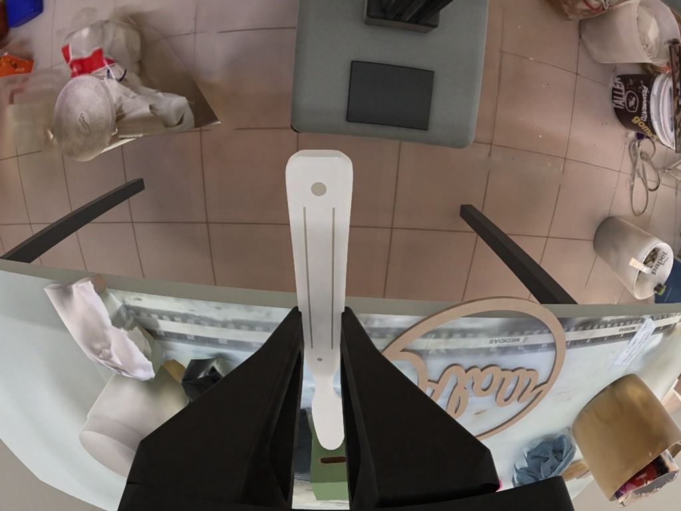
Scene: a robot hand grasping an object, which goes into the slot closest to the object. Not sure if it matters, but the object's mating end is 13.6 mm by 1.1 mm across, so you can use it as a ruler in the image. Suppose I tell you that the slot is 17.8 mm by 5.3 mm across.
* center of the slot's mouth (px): [333, 460]
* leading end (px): [330, 448]
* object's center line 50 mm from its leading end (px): [330, 419]
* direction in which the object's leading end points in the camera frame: [-0.02, 0.78, 0.62]
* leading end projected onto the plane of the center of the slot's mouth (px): [333, 460]
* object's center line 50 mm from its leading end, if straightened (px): [321, 403]
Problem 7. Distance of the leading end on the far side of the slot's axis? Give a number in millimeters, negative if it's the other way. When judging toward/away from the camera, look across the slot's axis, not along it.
0.0
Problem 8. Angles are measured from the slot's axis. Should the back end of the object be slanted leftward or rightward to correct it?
It should be slanted leftward.
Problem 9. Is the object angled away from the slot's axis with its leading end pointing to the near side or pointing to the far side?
far side
